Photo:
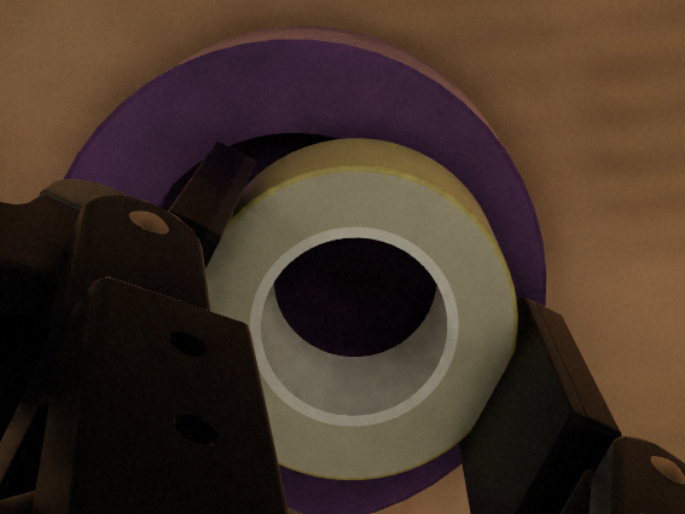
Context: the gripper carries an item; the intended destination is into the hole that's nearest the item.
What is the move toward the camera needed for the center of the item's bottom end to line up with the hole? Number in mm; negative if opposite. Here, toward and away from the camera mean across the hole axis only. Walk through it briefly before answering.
Leading end at (355, 279), hole at (295, 291)
Gap along the axis ≈ 1.6 mm
Pushed straight in, it lands at (355, 275)
Its miss has a component of 23.6 px toward the camera
Scale that way ≈ 6.12 px/mm
Offset = 23.6 / 6.12 = 3.9 mm
Final answer: -3.9

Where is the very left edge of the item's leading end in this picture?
(210, 261)

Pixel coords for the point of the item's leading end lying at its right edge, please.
(497, 295)

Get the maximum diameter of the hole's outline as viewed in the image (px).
324

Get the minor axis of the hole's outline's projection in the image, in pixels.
309

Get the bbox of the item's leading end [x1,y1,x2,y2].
[209, 137, 498, 415]

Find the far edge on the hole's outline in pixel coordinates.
(275, 442)

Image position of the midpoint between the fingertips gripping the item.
(360, 283)

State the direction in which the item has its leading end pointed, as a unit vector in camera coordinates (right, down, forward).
[-0.05, -0.13, 0.99]

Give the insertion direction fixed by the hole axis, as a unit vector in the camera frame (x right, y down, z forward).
[-0.04, -0.12, 0.99]
